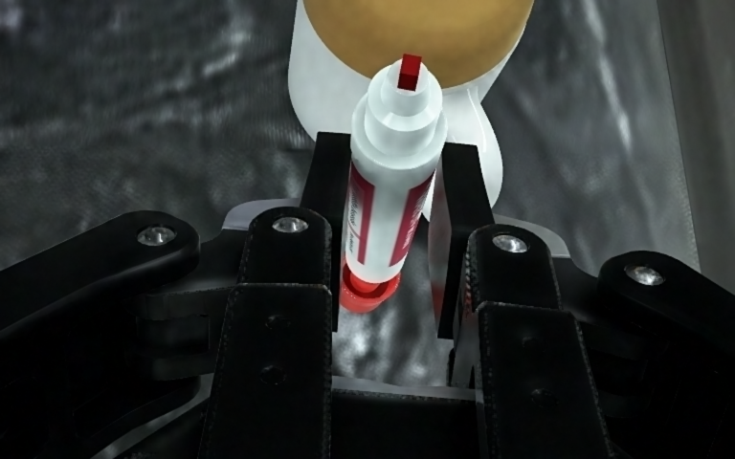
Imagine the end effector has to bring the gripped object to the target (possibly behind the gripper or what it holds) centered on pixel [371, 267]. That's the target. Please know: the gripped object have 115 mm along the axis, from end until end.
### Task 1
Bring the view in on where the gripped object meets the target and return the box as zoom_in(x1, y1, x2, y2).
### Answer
zoom_in(320, 210, 420, 310)
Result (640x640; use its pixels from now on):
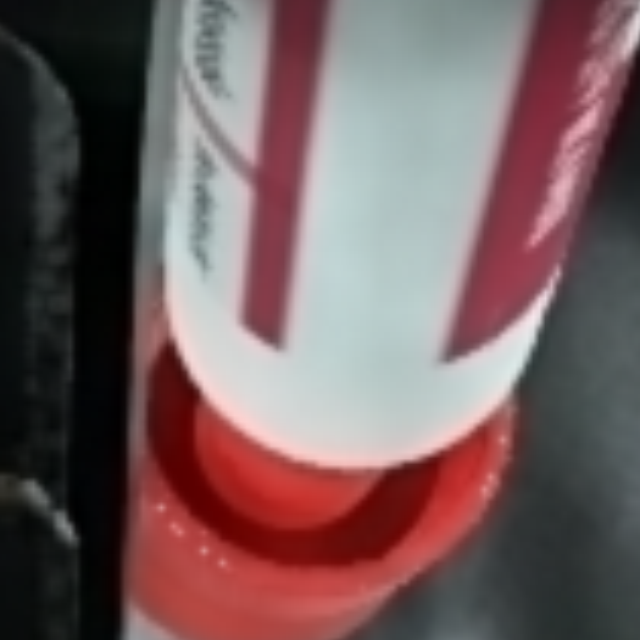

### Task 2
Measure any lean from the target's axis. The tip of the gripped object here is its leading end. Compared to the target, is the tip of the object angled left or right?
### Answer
Right.

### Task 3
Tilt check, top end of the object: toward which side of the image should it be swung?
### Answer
Right

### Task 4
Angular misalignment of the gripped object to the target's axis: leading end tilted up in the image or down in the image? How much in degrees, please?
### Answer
0°

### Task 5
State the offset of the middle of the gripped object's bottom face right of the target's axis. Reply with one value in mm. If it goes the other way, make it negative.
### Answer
0.8

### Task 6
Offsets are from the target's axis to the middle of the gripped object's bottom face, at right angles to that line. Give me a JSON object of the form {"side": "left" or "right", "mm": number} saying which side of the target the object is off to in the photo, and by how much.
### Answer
{"side": "right", "mm": 0.8}

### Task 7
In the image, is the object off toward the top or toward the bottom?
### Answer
Top
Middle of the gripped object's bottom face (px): (353, 287)
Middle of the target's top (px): (331, 369)
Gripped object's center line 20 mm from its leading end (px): (376, 165)
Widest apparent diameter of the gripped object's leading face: 377 px
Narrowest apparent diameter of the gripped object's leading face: 366 px
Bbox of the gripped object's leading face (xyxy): [165, 104, 541, 473]
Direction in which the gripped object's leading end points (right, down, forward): [-0.04, 0.28, 0.96]
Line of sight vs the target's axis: 15°
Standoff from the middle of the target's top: 1.8 mm
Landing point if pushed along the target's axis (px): (347, 296)
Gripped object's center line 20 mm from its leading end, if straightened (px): (424, 170)
